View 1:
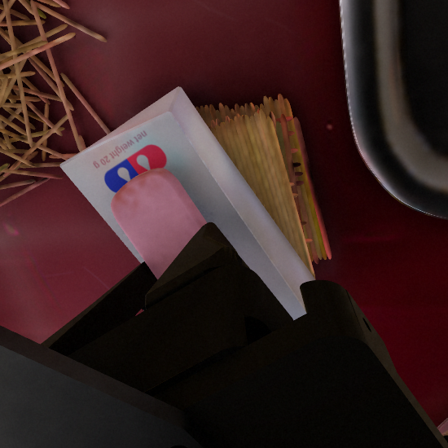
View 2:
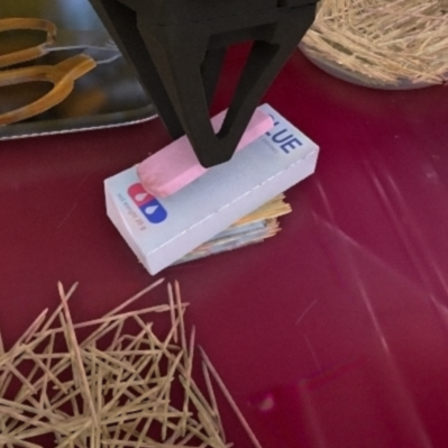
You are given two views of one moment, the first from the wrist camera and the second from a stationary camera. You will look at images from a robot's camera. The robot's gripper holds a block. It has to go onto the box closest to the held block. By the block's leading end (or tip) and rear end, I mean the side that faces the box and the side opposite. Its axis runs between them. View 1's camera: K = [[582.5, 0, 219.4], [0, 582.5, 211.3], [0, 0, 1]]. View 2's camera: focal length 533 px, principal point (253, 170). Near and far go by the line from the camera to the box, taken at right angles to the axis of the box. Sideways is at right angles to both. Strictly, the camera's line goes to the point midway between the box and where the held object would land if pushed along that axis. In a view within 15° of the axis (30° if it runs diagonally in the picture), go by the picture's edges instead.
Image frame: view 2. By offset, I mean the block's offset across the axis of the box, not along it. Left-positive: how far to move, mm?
-2 mm
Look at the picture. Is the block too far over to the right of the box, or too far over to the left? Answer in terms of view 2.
left
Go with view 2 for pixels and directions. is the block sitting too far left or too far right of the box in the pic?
too far left
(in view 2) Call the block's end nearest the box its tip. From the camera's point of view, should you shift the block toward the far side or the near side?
The near side
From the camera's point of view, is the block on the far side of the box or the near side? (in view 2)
The far side
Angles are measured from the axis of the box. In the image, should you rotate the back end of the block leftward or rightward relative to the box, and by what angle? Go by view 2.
Rightward, 13°
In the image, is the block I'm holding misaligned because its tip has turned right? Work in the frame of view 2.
Yes
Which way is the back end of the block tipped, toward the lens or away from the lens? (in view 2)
Away from the lens
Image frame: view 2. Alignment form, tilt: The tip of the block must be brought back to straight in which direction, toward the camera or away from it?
The tip must be brought back 8° away from the camera.
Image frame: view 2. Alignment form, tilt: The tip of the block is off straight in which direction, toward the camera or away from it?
The tip is off straight by 8° toward the camera.
